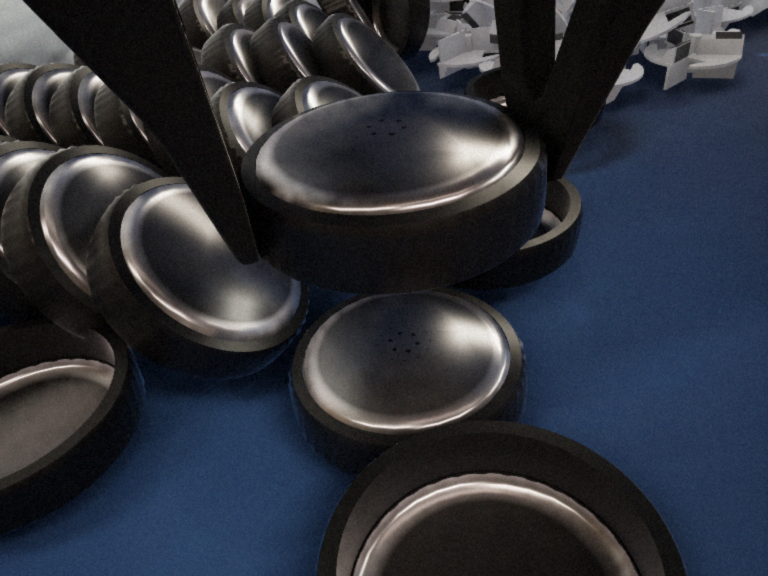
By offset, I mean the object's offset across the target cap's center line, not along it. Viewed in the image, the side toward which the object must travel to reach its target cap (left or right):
Left

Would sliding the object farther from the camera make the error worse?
No

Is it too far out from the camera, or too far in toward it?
Too far in toward the camera, 1.7 mm.

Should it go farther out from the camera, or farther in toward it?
Farther out from the camera, 1.7 mm.
